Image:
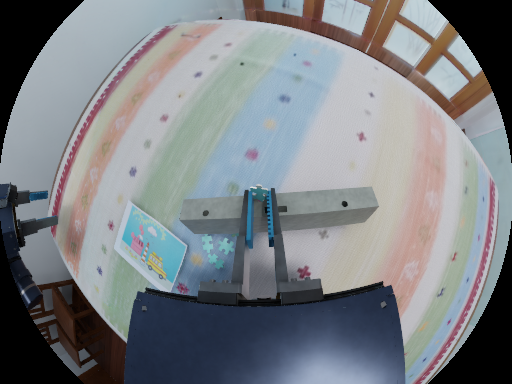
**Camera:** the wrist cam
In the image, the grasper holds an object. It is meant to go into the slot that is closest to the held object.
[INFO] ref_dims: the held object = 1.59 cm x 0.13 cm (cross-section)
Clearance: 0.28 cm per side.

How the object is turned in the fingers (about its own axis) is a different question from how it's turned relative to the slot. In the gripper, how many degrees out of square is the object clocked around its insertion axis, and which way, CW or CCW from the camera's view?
12° CW

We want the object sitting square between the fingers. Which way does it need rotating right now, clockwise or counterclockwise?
It needs rotating counterclockwise, by 12°.

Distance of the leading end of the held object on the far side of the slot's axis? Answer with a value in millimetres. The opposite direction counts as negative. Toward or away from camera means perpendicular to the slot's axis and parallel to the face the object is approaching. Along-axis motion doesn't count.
+8.8

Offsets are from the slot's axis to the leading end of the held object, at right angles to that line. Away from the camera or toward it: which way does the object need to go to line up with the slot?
toward

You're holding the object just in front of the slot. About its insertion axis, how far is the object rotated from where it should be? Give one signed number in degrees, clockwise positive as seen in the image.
+12°

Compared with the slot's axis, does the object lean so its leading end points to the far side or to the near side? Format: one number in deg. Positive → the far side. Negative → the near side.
+4

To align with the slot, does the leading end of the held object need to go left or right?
right

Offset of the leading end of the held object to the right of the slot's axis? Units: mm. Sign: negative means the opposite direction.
-13.4
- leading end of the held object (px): (260, 201)
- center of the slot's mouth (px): (275, 209)
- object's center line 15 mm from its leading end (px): (259, 193)
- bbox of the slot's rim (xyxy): [264, 205, 287, 213]
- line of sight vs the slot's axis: 28°
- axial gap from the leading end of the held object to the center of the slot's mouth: 3.6 mm
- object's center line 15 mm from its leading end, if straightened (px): (259, 192)
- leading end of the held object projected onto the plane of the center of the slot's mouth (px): (261, 203)
